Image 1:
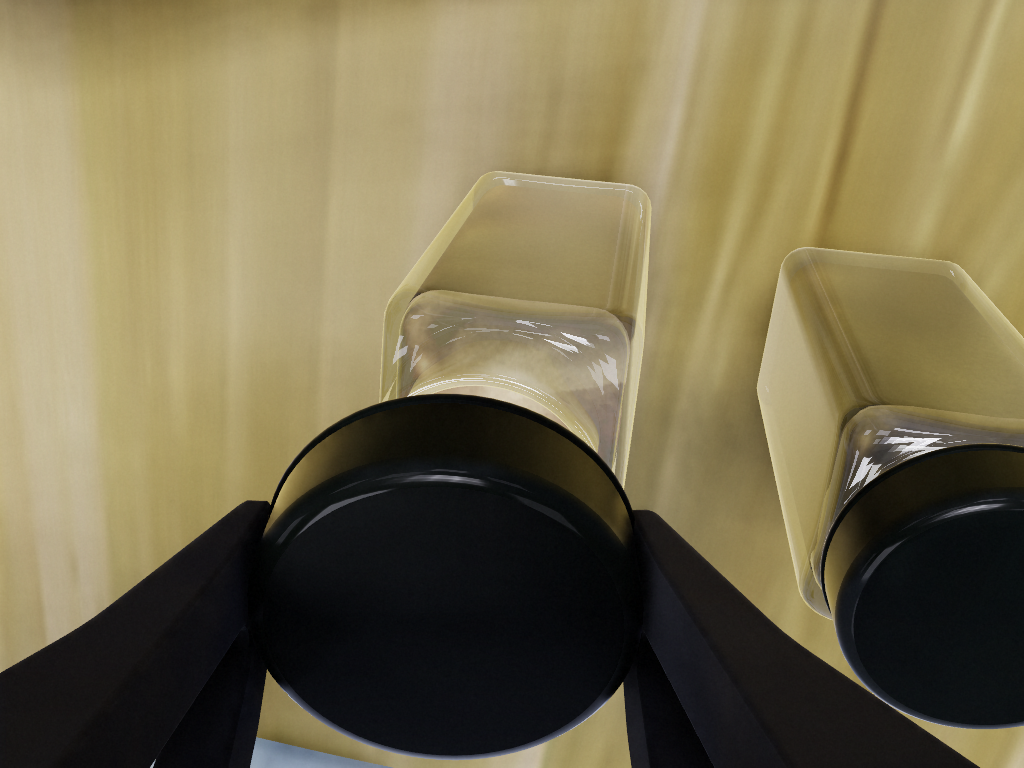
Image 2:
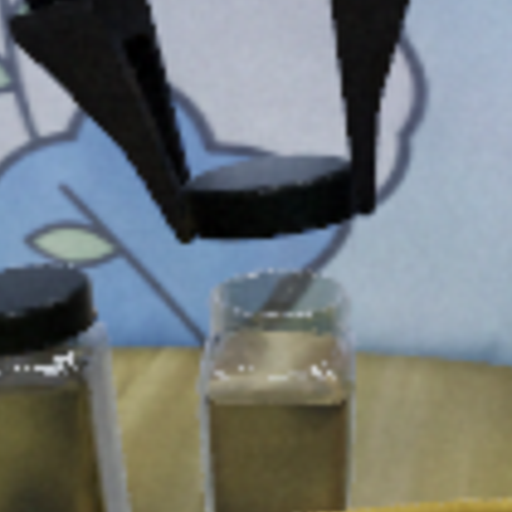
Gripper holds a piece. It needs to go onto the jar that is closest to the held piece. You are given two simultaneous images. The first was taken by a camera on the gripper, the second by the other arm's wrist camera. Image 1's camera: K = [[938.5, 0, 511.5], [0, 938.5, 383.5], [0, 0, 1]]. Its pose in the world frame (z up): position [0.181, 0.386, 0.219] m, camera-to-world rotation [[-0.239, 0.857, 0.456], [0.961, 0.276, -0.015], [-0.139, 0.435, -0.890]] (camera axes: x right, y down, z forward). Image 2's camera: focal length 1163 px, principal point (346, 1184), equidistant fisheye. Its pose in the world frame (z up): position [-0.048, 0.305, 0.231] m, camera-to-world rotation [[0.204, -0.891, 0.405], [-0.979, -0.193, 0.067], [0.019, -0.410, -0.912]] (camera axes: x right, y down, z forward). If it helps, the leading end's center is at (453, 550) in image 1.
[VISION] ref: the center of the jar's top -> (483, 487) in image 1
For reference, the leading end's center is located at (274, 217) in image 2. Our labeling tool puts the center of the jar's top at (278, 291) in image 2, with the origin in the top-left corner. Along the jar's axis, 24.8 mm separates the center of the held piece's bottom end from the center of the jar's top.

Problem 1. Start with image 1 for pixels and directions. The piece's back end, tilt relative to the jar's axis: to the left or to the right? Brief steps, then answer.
Leading end at (453, 550)
10 mm back along its center line: (446, 609)
If it were straight, that would be at (435, 605)
The difference has a component of 12.2 px to the right
At about 9.17 px/mm, that's 12.2 / 9.17 = 1.3 mm
Its back end leans asin(1.3 / 10) = 7° that way, so its leading end points to the left
=> right
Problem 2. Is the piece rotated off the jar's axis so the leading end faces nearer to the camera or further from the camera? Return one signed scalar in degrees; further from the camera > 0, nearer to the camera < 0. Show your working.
If it were straight, the piece would be seen about 38° from end-on
It's seen about 40° from end-on
Its back end leans 40 - 38 = 2° further from the camera, so its leading end points nearer to the camera
=> -2
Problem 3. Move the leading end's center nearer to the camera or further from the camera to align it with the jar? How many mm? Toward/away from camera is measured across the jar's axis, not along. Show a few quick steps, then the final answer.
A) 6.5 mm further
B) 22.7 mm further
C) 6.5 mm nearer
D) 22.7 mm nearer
Image 1: leading end at (453, 550), jar at (483, 487)
Image 2: leading end at (274, 217), jar at (278, 291)
Let g be the gap along the axis, d the offset away from image 1's camera, and s the offset to the right in image 1
s ≈ -1.3 mm
In image 1 it looks 8.2 mm out along the axis: 0.55 g + 0.83 d + 0.01 s = 8.2
In image 2 it looks 20.5 mm out along the axis: 0.93 g + 0.36 d + 0.11 s = 20.5
Solving: g = 24.7 mm, d = -6.5 mm
=> A
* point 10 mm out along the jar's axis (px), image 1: (471, 526)
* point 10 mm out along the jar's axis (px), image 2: (277, 259)
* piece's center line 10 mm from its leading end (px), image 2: (269, 183)
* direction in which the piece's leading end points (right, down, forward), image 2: [0.10, 0.46, 0.88]
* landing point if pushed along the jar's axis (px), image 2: (275, 299)
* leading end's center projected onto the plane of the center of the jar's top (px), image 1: (487, 447)
